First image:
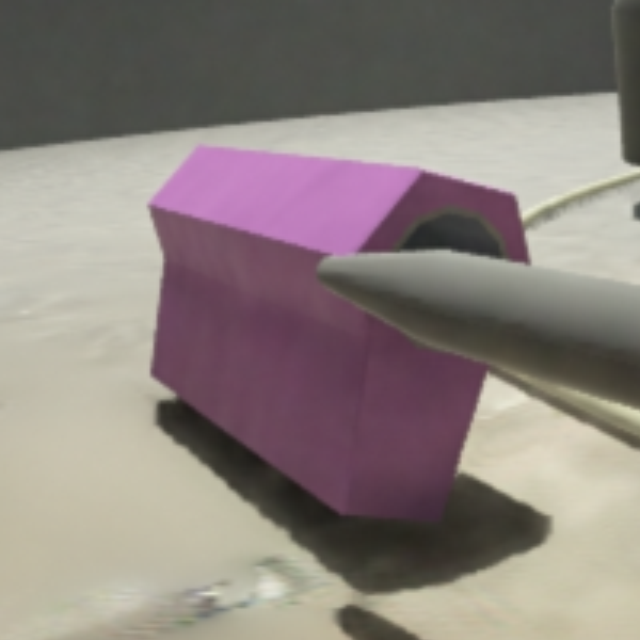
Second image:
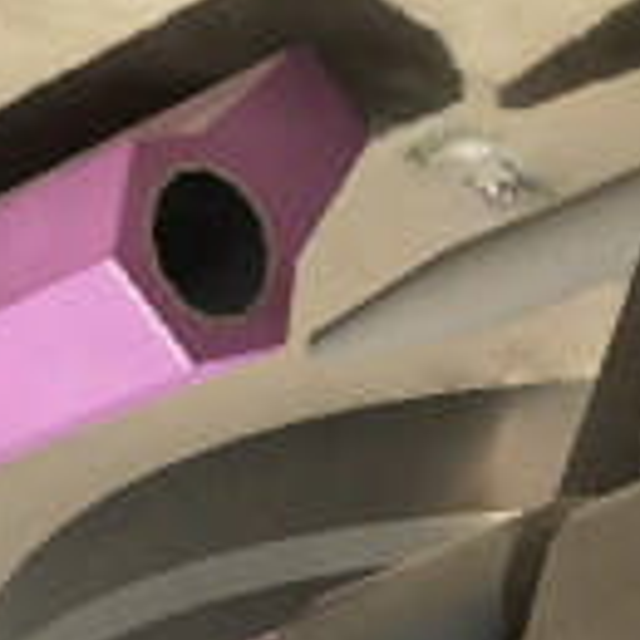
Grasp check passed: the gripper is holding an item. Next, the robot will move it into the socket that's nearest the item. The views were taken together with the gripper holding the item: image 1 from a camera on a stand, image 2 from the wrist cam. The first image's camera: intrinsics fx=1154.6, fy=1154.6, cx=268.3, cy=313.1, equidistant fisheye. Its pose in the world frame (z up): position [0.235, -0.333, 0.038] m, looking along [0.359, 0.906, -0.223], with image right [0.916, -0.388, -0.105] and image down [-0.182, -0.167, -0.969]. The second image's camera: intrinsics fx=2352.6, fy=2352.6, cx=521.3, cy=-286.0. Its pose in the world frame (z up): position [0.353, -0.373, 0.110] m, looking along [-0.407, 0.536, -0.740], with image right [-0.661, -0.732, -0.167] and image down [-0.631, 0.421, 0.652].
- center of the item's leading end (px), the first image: (331, 272)
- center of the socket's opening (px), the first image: (449, 279)
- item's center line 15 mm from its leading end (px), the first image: (446, 299)
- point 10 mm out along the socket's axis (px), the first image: (524, 300)
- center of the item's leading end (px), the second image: (319, 350)
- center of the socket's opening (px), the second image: (211, 242)
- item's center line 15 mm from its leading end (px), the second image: (472, 286)
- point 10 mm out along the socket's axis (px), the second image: (313, 196)
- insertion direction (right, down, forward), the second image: [-0.73, 0.42, 0.54]
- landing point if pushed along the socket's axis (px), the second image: (309, 354)
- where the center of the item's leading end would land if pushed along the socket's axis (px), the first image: (325, 270)
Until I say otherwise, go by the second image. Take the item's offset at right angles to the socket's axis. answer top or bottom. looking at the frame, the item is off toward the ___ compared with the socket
bottom
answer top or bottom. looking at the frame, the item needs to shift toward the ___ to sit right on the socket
top
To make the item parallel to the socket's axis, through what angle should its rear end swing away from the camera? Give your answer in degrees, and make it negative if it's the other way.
2
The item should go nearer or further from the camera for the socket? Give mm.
Nearer, 4.9 mm.
